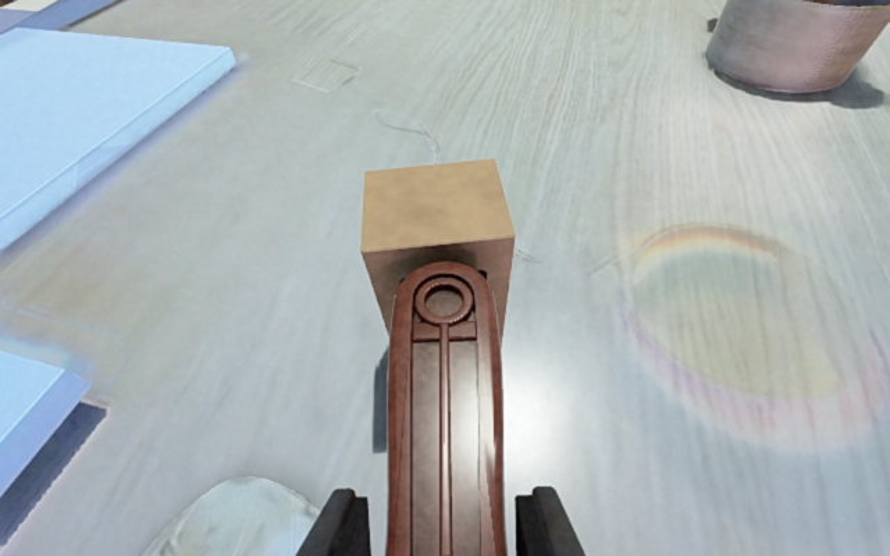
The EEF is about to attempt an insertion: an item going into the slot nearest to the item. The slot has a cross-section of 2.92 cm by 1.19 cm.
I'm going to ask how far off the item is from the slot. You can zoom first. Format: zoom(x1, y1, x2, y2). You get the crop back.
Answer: zoom(290, 90, 720, 520)
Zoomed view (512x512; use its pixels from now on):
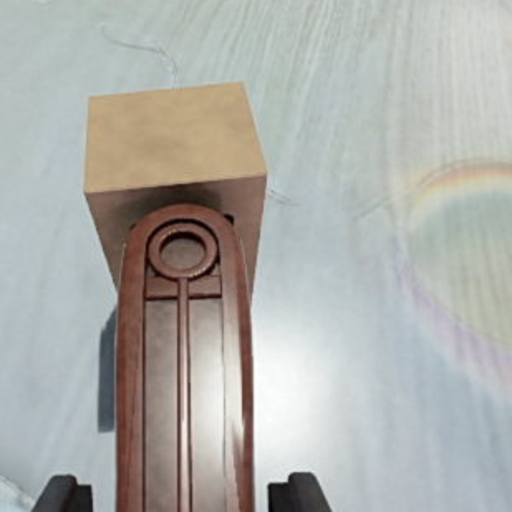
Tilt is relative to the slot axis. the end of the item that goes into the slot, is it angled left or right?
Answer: right
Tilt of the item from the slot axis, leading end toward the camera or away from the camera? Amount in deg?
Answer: away, 1°
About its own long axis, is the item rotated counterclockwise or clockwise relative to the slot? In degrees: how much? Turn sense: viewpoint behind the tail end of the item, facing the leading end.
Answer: 0°
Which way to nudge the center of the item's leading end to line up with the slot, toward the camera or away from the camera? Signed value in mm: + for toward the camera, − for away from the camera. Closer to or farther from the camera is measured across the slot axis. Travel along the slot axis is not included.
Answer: -14
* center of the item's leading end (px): [183, 214]
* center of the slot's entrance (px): [182, 231]
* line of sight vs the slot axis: 53°
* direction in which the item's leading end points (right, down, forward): [-0.01, -0.78, 0.62]
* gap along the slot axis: 5 mm
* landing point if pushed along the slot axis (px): [181, 200]
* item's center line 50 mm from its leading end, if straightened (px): [206, 418]
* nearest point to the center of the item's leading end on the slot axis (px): [183, 244]
